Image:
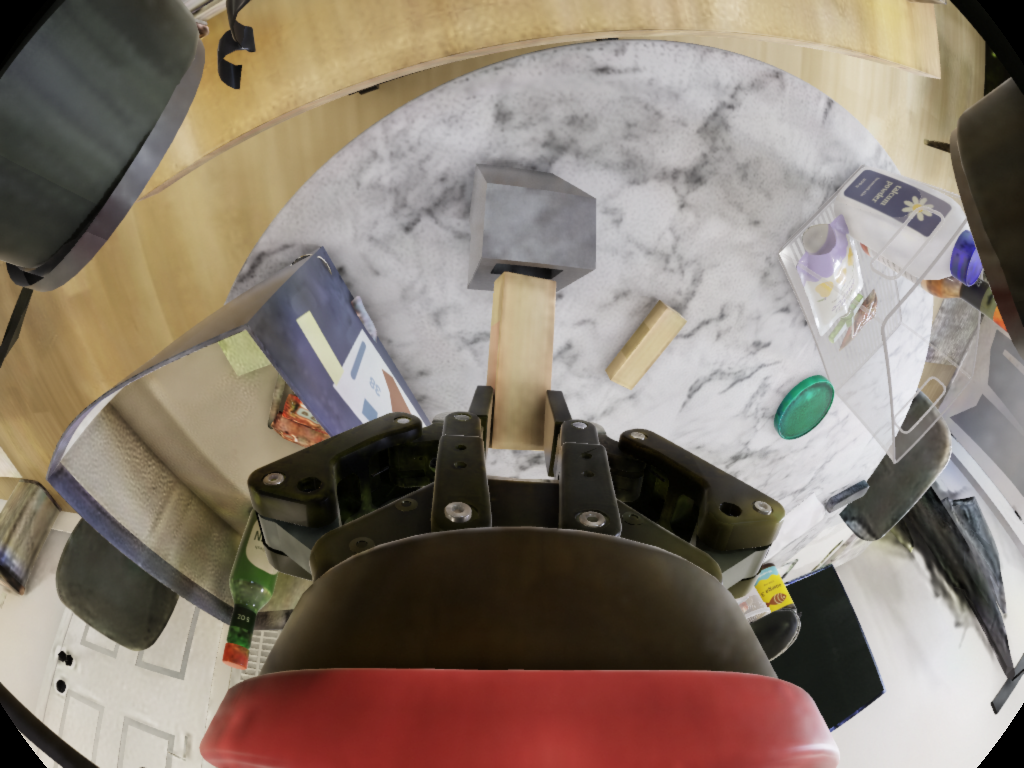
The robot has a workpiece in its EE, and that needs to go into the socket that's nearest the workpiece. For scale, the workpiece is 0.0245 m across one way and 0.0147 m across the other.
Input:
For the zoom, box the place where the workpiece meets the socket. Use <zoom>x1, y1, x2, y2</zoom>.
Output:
<zoom>410, 190, 700, 480</zoom>
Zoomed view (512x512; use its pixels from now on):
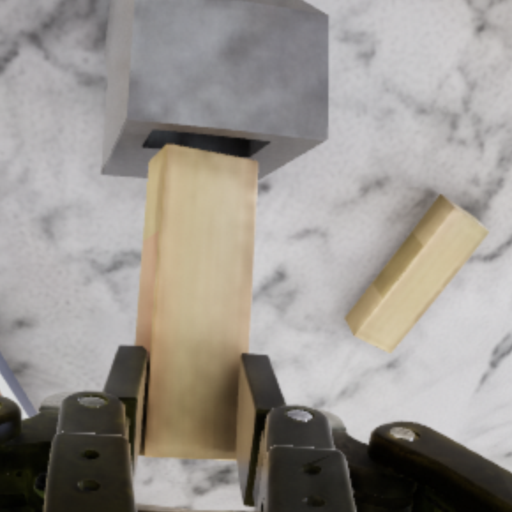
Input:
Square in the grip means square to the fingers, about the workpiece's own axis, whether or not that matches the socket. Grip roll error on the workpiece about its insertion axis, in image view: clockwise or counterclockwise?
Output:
clockwise
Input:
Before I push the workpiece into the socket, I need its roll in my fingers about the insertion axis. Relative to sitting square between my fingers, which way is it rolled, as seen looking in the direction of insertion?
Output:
Clockwise
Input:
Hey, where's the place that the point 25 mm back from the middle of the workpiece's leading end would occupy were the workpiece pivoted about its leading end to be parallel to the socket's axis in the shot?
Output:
[198, 257]
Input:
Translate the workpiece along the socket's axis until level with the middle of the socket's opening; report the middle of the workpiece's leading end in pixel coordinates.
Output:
[203, 143]
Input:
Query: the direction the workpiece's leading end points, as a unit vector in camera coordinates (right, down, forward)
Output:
[0.07, -0.99, 0.10]
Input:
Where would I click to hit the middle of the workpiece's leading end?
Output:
[203, 160]
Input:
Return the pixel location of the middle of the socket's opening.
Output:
[204, 144]
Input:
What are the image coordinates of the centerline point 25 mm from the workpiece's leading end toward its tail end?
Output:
[197, 255]
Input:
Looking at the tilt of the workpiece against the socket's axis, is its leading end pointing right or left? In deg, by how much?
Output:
1° right
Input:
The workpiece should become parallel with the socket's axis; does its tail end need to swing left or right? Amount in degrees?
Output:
1° right
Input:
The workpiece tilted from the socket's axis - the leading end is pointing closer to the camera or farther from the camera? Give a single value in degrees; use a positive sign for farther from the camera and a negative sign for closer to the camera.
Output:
7
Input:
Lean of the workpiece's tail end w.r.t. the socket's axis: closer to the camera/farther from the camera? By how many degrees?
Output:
7° closer
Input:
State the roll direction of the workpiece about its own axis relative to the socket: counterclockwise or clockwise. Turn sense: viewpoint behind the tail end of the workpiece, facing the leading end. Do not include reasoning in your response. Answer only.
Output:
clockwise
